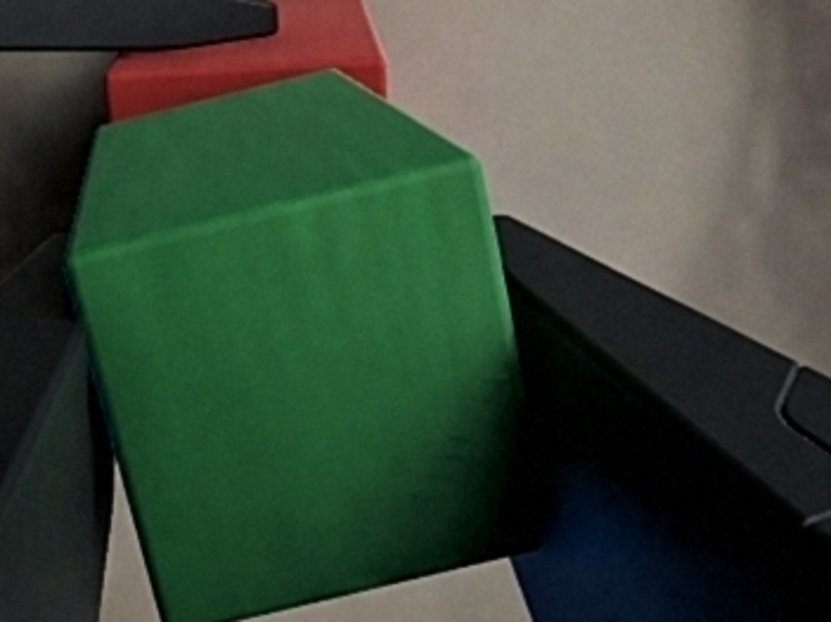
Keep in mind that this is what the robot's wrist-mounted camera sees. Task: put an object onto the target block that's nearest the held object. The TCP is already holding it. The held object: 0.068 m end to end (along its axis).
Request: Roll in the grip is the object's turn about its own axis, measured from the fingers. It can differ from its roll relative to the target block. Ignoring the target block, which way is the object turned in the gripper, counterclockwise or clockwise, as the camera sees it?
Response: It's turned counterclockwise in the gripper.
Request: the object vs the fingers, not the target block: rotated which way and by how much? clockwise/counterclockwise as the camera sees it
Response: counterclockwise, 11°
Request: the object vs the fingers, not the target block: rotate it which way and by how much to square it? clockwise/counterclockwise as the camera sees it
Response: clockwise, 11°
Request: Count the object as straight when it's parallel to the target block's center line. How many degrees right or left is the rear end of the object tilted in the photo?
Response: 6° right.
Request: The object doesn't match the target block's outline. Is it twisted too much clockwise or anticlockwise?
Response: anticlockwise
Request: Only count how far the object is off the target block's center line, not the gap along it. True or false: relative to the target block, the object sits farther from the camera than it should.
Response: True
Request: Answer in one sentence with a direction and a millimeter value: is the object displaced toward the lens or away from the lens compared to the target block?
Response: It is displaced 0.6 mm away from the lens.
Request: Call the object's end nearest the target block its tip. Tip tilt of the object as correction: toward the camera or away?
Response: As correction, the tip should be tilted 7° toward the camera.
